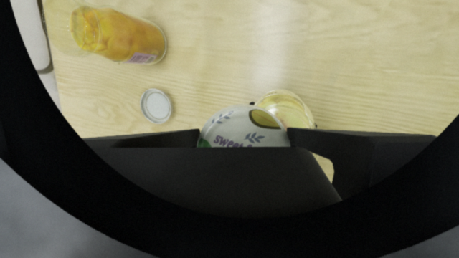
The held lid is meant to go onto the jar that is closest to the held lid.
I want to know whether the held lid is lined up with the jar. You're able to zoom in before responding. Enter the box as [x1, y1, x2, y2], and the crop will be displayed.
[160, 18, 400, 258]
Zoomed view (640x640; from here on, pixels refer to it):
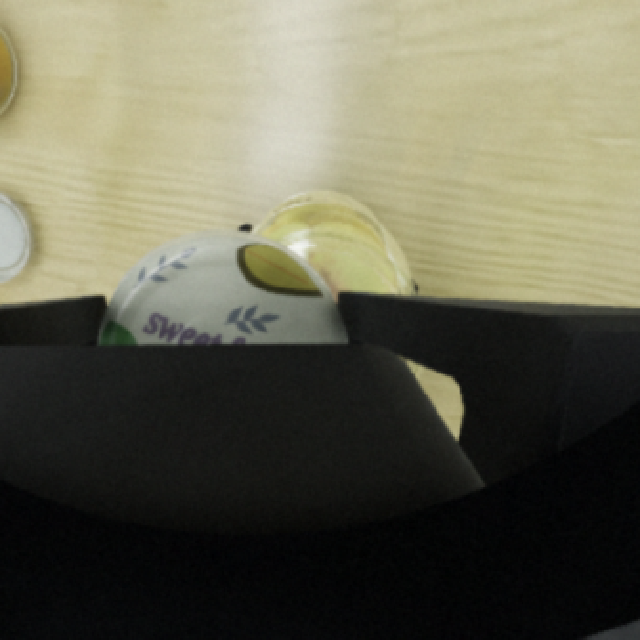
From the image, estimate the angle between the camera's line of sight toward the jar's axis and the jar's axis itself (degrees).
22.1
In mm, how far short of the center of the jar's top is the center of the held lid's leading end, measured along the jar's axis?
8.2 mm
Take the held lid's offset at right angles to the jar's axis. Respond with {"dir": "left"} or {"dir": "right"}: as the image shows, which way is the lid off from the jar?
{"dir": "left"}
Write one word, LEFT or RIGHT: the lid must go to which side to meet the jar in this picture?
RIGHT
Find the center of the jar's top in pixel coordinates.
[312, 346]
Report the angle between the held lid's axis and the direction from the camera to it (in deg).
22.4
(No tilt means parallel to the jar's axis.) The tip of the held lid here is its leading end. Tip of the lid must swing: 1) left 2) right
2
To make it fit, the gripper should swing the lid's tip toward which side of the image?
Right
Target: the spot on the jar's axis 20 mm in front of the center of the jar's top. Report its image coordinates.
[310, 381]
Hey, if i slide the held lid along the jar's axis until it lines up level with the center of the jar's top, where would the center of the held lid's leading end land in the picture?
[226, 336]
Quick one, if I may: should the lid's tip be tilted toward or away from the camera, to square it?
Toward
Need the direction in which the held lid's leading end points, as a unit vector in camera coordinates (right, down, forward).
[0.09, -0.28, 0.96]
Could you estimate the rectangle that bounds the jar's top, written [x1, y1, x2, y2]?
[208, 241, 428, 439]
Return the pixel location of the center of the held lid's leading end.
[220, 348]
